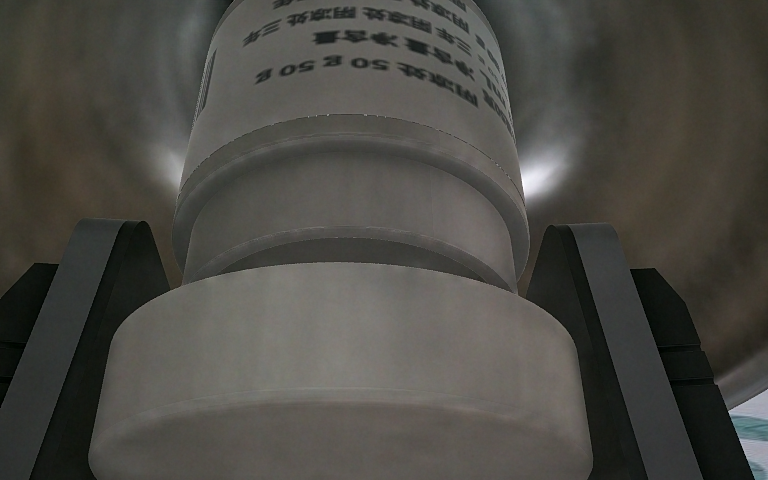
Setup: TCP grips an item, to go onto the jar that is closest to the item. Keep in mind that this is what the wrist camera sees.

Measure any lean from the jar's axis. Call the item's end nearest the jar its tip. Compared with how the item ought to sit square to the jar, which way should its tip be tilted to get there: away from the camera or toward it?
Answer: Away from the camera
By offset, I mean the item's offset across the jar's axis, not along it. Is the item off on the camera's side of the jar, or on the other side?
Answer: the camera's side
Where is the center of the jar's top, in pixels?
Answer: [350, 333]
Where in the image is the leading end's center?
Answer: [346, 375]
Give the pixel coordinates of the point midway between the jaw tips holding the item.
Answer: [349, 283]
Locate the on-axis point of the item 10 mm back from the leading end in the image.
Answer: [344, 464]
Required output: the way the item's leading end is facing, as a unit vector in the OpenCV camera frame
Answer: [-0.01, -0.85, 0.53]
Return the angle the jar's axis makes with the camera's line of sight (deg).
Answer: 59
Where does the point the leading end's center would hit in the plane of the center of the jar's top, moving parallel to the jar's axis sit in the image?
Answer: [348, 306]
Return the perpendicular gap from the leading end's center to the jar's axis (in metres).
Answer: 0.0061
